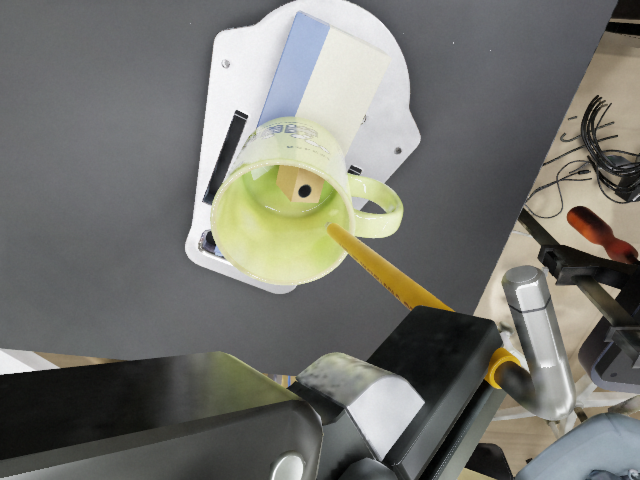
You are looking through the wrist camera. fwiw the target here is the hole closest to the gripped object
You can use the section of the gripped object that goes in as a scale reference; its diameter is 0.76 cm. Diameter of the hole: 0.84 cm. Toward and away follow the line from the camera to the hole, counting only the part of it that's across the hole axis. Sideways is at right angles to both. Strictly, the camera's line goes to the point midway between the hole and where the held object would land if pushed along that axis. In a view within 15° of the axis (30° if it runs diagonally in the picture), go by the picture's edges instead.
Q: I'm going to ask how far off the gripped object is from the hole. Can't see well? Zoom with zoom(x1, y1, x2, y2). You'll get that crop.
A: zoom(260, 160, 380, 280)
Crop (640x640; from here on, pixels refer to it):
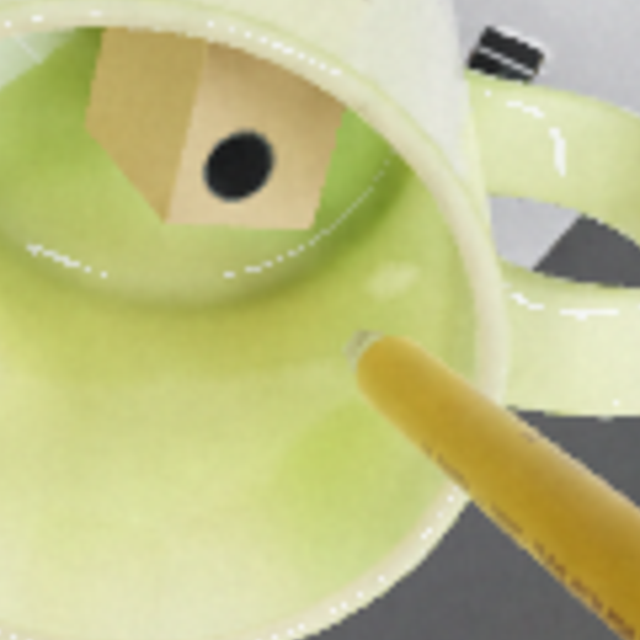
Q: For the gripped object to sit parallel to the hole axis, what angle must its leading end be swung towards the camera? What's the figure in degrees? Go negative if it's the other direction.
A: 23
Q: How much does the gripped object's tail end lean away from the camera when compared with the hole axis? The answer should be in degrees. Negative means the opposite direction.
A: -23
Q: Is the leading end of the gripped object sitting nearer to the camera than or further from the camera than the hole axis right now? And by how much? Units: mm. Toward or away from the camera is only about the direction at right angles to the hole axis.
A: Nearer, 4 mm
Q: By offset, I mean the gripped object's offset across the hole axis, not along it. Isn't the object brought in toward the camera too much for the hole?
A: Yes
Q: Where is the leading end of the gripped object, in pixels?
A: (362, 348)
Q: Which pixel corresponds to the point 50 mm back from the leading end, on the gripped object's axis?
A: (522, 480)
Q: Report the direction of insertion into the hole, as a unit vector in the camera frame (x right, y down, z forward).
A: [-0.43, -0.53, 0.74]
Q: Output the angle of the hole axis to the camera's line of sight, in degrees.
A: 36°
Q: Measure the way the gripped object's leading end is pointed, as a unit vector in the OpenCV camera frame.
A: [-0.23, -0.24, 0.94]
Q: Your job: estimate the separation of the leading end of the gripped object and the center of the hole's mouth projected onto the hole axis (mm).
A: 44 mm
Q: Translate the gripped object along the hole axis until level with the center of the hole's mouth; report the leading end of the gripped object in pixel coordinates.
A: (198, 164)
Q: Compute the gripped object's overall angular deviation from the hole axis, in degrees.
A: 23°
